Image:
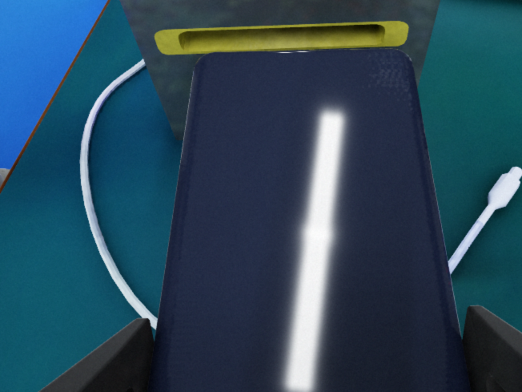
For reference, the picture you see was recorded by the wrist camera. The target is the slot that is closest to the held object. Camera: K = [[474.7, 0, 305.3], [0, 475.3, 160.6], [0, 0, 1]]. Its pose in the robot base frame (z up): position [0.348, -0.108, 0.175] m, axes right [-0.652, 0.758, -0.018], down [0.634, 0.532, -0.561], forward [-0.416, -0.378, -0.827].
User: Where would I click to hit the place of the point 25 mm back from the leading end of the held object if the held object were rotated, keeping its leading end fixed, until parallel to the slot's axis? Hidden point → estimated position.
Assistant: [305, 112]
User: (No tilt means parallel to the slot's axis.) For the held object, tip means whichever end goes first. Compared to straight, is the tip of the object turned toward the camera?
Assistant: Yes
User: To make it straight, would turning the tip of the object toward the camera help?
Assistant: No
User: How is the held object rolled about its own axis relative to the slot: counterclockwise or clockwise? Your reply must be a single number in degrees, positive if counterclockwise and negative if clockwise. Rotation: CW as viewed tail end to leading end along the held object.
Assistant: -0.2
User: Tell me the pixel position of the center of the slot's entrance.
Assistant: [282, 38]
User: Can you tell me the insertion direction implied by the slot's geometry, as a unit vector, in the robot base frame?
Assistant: [-0.73, -0.68, 0.00]
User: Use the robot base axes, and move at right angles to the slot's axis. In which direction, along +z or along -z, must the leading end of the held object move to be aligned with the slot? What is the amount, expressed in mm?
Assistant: 2.0 mm -z
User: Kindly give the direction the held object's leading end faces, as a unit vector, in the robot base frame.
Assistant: [-0.75, -0.66, 0.05]
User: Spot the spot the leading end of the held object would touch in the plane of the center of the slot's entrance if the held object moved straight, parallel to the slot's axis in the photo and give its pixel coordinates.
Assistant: [302, 33]
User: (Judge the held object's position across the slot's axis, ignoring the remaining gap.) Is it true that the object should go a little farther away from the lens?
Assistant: Yes
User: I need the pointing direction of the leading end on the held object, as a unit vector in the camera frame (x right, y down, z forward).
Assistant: [-0.01, -0.85, 0.52]
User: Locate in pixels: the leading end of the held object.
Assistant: [303, 55]
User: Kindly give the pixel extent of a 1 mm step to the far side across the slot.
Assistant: 2.2
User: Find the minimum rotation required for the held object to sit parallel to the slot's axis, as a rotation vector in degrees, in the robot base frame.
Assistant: [2, -2, 1]
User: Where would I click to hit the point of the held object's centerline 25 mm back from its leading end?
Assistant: [304, 114]
